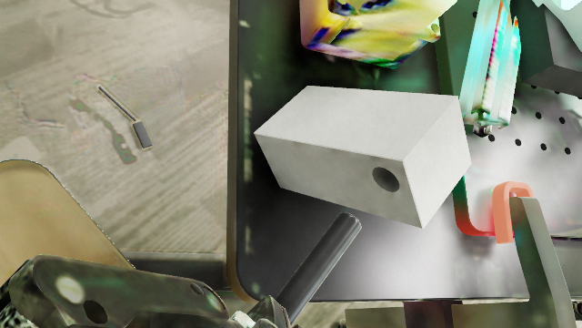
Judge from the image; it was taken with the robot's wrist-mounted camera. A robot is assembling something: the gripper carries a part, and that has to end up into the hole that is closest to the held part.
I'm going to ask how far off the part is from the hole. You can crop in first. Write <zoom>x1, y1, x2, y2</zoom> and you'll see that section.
<zoom>280, 118, 490, 328</zoom>
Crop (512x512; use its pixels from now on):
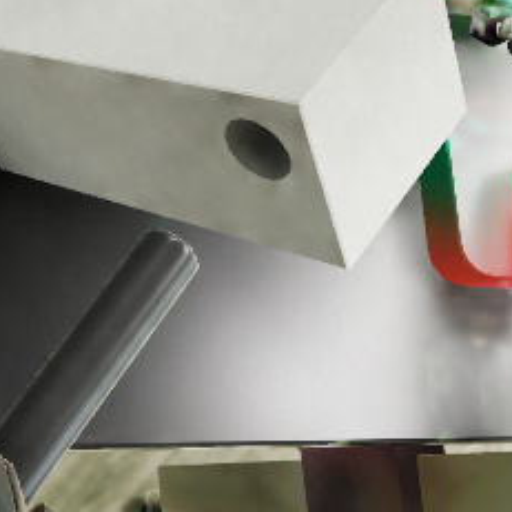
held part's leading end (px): (174, 245)
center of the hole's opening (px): (257, 149)
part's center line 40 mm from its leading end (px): (30, 442)
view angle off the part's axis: 67°
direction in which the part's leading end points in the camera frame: [0.59, -0.70, 0.40]
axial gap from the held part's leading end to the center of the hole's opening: 29.4 mm
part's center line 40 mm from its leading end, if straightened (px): (21, 425)
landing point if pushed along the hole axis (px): (269, 133)
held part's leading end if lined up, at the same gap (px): (164, 259)
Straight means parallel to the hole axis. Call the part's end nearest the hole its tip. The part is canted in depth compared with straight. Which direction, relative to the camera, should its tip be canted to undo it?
Away from the camera
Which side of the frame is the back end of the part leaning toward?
Right
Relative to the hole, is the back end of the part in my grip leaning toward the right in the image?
Yes
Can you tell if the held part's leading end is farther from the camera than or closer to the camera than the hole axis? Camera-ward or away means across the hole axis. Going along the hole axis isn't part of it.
closer
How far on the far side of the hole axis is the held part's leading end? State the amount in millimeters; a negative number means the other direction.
-6.2
